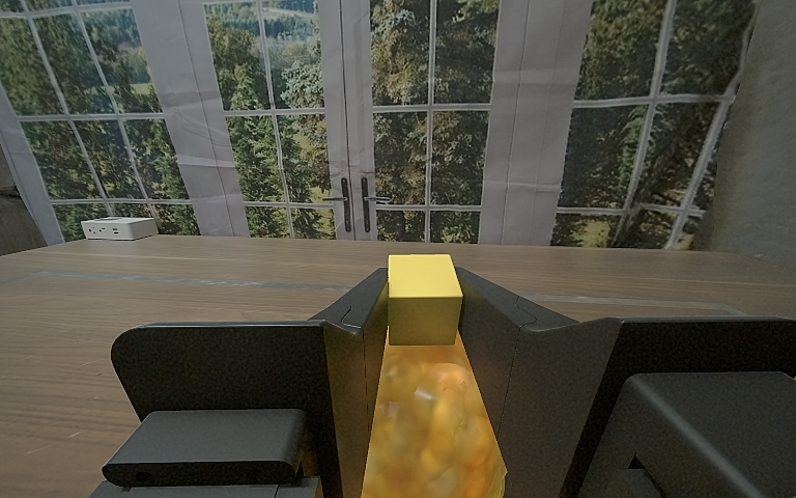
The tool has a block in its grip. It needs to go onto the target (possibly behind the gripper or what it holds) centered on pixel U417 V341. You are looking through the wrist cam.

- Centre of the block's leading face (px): (419, 321)
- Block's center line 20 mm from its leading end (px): (421, 282)
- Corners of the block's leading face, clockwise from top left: (389, 300), (444, 299), (455, 345), (388, 346)
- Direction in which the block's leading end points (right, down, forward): [0.00, 0.84, 0.54]
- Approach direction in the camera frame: [0.01, 0.96, 0.29]
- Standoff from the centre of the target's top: 6 mm
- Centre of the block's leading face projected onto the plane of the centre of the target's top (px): (419, 332)
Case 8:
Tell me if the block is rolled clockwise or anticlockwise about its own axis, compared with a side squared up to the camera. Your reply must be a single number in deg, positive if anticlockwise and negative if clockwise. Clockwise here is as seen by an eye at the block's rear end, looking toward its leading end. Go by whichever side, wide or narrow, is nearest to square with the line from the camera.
+8
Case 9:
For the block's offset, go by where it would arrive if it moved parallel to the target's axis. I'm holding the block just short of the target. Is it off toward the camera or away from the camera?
It's off away from the camera.
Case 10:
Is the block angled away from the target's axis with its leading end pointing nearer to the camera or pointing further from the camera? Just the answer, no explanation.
Further
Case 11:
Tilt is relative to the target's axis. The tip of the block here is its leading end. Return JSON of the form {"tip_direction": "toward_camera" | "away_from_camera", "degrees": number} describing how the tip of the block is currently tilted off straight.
{"tip_direction": "away_from_camera", "degrees": 15}
